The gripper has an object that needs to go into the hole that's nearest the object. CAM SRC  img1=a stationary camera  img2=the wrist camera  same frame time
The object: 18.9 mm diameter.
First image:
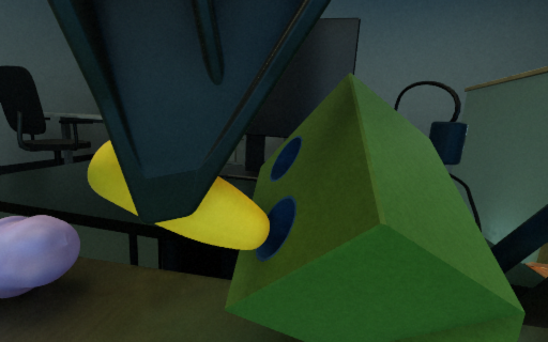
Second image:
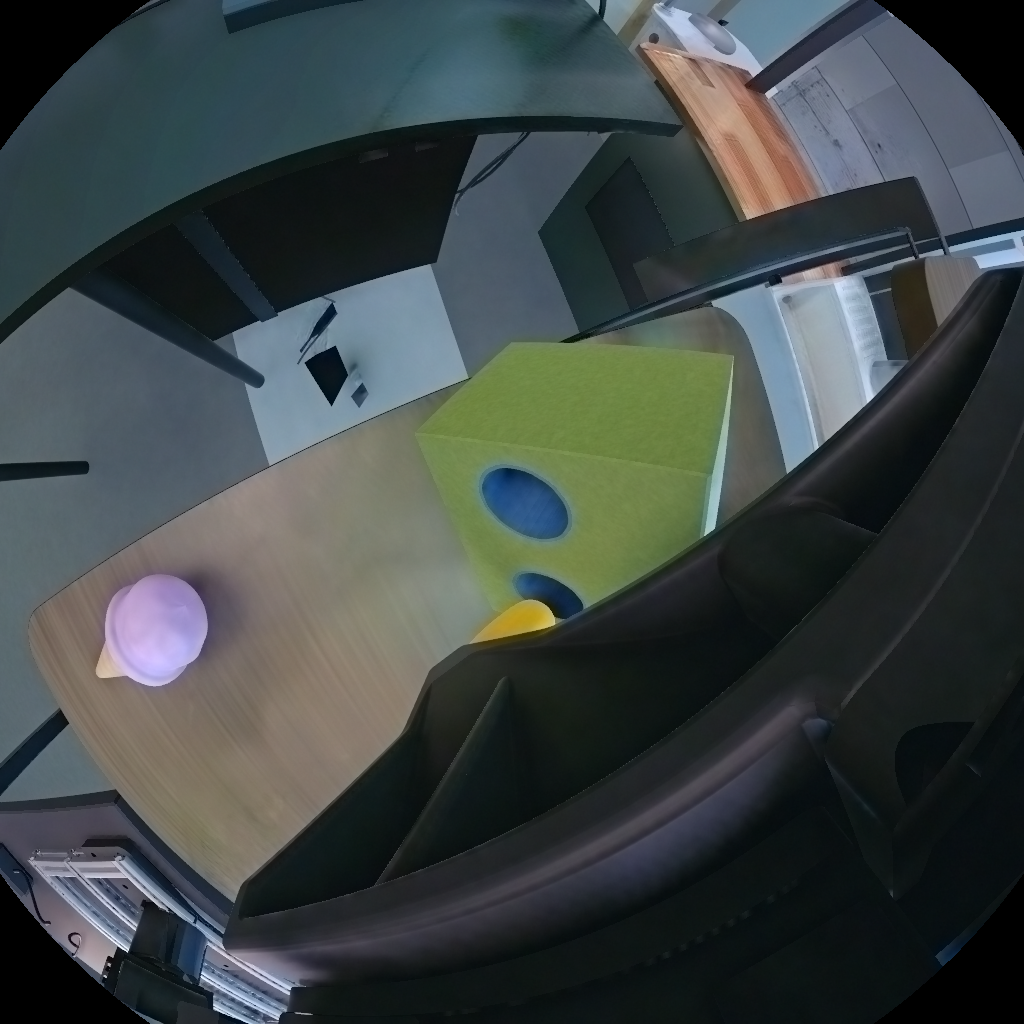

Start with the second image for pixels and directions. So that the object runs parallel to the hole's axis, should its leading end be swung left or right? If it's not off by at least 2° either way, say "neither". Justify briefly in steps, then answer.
Leading end at (543, 606)
10 mm back along its center line: (522, 635)
If it were straight, that would be at (526, 637)
The difference has a component of 4.7 px left
At about 3.88 px/mm, that's 4.7 / 3.88 = 1.2 mm
Its rear end leans asin(1.2 / 10) = 7° that way, so its leading end points right
=> Left
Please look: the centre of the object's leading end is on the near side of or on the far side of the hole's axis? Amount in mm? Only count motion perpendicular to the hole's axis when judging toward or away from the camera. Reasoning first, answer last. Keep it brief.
The second image: leading end at (543, 606), hole at (548, 597)
The first image: leading end at (266, 235), hole at (274, 226)
Let g be the gap along the axis, d the offset away from the second image's camera, and s the offset to the right in the second image
s ≈ -0.2 mm
In the second image it looks 3.0 mm out along the axis: 0.89 g + 0.46 d = 3.0
In the first image it looks 3.4 mm across the axis (down is positive): 0.96 d - 0.28 s = 3.4
Solving: g = 1.6 mm, d = 3.5 mm
=> 3.5 mm to the far side
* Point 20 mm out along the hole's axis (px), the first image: (217, 196)
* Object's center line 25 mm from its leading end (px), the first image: (188, 199)
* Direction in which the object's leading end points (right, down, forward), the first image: [0.87, 0.46, 0.20]
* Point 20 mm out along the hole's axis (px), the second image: (513, 661)
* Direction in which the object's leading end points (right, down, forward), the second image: [0.56, -0.63, 0.54]
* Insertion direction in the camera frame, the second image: [0.46, -0.68, 0.57]
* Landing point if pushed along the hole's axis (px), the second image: (545, 602)
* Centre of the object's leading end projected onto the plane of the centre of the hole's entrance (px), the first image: (270, 237)
